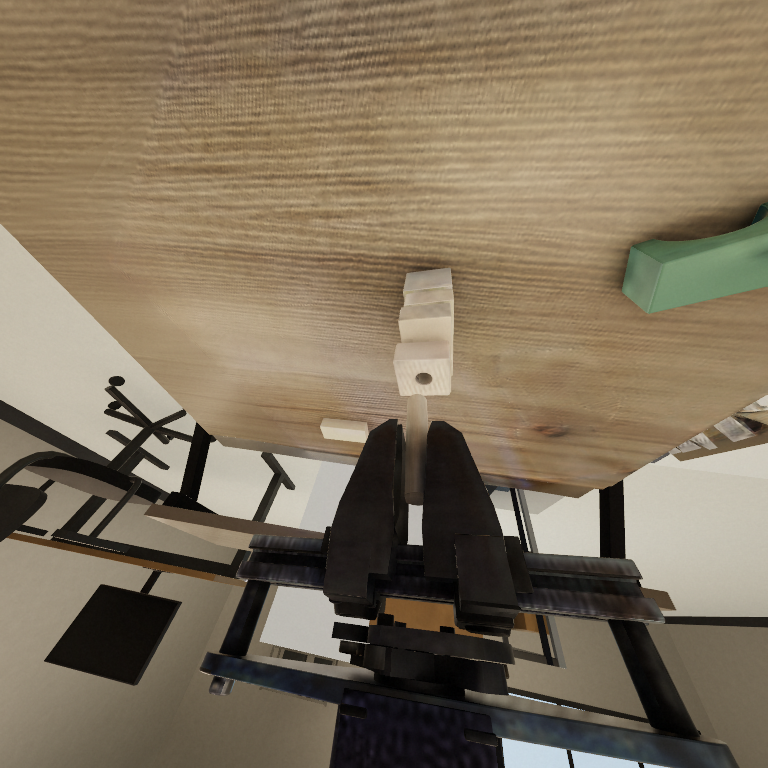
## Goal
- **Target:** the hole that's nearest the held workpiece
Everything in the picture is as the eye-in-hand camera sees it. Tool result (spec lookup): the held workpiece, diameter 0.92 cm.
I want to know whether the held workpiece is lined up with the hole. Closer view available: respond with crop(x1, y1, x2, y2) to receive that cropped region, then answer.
crop(350, 300, 510, 460)
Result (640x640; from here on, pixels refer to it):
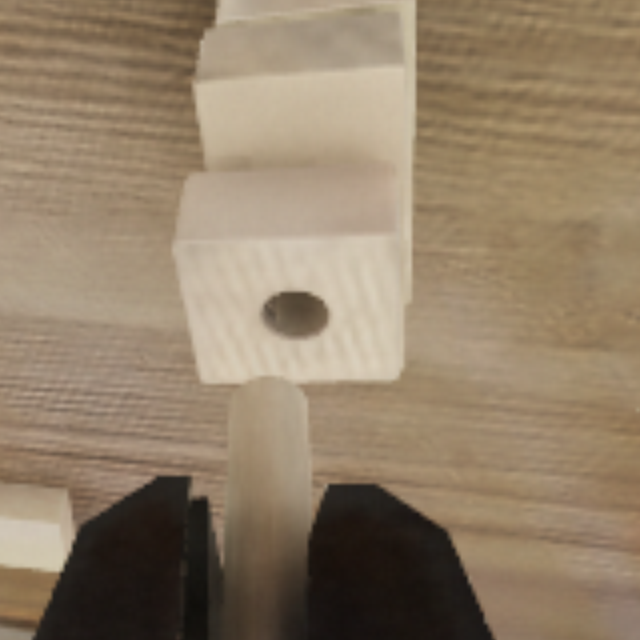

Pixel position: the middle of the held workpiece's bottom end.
(268, 403)

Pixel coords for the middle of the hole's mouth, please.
(295, 317)

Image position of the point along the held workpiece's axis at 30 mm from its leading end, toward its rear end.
(267, 614)

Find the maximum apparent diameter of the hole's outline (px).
68 px

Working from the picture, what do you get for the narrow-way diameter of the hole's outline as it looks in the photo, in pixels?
48 px

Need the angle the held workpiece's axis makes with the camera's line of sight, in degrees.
43°

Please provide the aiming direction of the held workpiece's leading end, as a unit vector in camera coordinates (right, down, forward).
[0.11, -0.63, 0.77]

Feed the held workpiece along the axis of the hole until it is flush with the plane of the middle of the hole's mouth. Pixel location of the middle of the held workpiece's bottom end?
(278, 271)

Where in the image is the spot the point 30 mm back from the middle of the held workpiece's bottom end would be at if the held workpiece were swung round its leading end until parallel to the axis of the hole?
(252, 633)

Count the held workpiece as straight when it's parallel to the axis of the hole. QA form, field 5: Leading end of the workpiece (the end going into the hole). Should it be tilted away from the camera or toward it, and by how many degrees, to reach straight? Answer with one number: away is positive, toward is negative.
-7°

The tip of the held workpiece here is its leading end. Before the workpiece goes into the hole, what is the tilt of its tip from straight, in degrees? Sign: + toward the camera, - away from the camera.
-7°

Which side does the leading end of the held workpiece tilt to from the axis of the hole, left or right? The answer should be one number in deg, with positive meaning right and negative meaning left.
-3

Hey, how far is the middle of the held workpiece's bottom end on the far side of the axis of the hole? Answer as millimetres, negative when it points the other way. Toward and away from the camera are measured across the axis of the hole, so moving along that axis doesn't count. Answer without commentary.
-8.6
